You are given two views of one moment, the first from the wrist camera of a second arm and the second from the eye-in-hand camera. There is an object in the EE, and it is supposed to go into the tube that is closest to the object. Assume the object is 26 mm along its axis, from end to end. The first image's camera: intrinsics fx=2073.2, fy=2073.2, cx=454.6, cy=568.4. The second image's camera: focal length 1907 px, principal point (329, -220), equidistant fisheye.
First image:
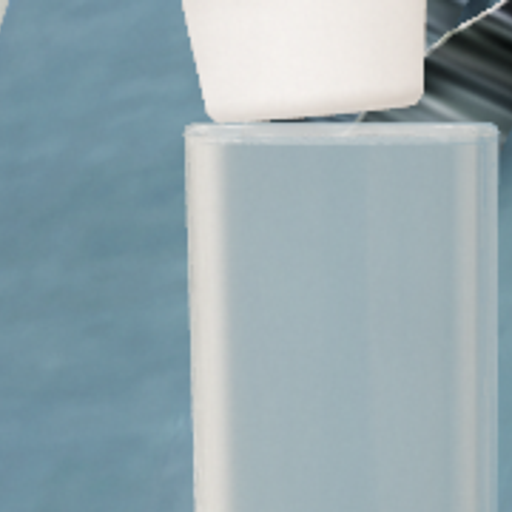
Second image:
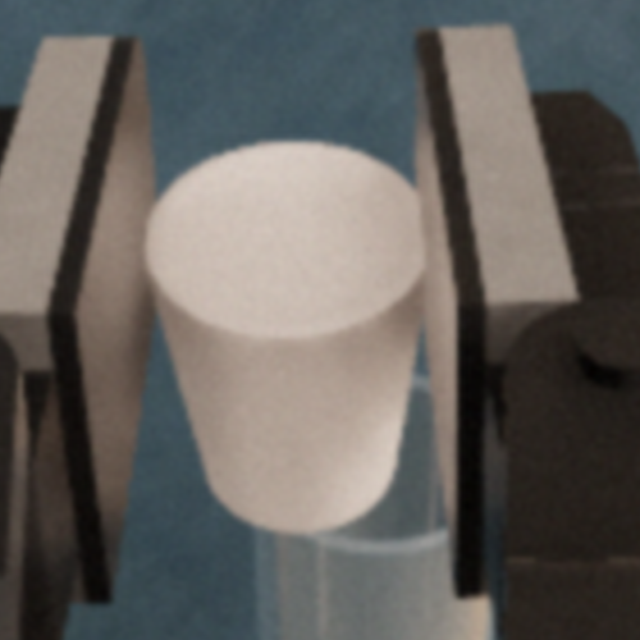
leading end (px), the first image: (316, 113)
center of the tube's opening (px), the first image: (342, 124)
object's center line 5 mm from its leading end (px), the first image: (309, 40)
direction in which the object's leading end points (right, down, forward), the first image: [0.09, 0.98, 0.19]
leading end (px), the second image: (300, 464)
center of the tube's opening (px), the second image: (380, 454)
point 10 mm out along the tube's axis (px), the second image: (381, 364)
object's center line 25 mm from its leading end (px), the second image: (288, 243)
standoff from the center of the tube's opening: 0.7 mm
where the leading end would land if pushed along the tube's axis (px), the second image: (300, 470)
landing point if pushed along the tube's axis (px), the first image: (316, 123)
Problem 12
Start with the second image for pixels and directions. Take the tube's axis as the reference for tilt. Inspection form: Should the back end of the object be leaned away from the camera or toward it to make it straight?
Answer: The back end should be leaned 5° away from the camera.
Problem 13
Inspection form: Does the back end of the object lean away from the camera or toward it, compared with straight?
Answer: The back end leans 5° toward the camera.
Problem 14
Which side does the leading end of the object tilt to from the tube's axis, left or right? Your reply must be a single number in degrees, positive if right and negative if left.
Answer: 1
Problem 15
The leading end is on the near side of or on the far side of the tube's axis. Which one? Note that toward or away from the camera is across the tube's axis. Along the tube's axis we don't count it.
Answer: near side
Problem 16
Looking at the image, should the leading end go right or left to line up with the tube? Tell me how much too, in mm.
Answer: right, 6.4 mm
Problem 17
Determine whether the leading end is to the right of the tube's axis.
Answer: no
